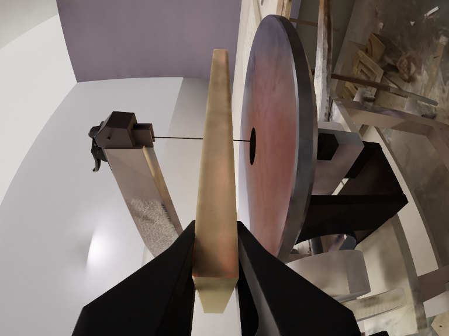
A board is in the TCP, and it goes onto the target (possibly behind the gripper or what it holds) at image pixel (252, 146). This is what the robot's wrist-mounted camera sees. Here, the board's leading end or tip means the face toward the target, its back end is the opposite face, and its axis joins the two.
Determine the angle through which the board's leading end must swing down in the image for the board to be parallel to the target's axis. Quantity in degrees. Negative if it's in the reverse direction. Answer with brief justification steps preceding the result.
Leading end at (226, 163)
10 mm back along its center line: (215, 163)
If it were straight, that would be at (215, 163)
The difference has a component of 0.1 px down in the image
At about 1.08 px/mm, that's 0.1 / 1.08 = 0.1 mm
Its back end leans asin(0.1 / 10) = 1° that way, so its leading end points up in the image
Answer: +1
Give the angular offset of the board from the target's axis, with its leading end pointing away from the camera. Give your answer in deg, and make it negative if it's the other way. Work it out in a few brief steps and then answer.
If it were straight, the board would be seen about 87° from end-on
It's seen about 87° from end-on
Its back end leans 87 - 87 = 0°
Answer: 0
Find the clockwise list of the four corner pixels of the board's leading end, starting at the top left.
(228, 49), (239, 275), (222, 316), (222, 136)
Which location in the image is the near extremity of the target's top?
(297, 138)
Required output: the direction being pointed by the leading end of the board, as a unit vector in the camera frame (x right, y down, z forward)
[1.00, 0.03, 0.04]
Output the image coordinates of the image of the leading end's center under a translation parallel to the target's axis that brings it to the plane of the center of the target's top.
(252, 164)
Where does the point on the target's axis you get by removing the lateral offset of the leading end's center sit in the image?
(226, 145)
